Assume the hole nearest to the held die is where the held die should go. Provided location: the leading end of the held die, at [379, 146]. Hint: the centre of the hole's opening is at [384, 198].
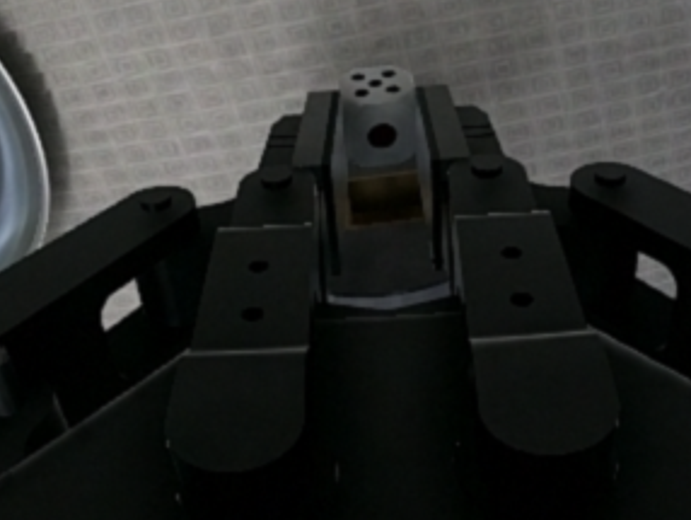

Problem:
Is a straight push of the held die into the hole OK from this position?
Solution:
No. Swing the held die's rear end 4.5° left and 3.7° away from the camera, pivoting on its leading end. Twist it 6.3° clockwise, as seen from its rear end. Shift the held die 0.9 mm left. Then push it straight in.
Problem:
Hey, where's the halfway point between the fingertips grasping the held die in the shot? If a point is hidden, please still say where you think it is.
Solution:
[381, 144]
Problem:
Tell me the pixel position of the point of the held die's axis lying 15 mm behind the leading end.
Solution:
[375, 88]
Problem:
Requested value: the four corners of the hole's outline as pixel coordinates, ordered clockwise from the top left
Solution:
[345, 181], [421, 171], [427, 216], [343, 226]
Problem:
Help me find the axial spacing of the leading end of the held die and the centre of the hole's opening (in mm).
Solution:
14.7 mm
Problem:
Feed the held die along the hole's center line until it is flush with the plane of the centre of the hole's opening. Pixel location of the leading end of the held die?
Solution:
[388, 199]
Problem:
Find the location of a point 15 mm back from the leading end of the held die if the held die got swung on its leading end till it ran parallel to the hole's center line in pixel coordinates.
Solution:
[369, 87]
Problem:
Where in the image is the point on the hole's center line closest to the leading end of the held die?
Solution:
[375, 145]
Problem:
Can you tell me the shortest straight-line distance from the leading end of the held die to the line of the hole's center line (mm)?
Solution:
1.2 mm
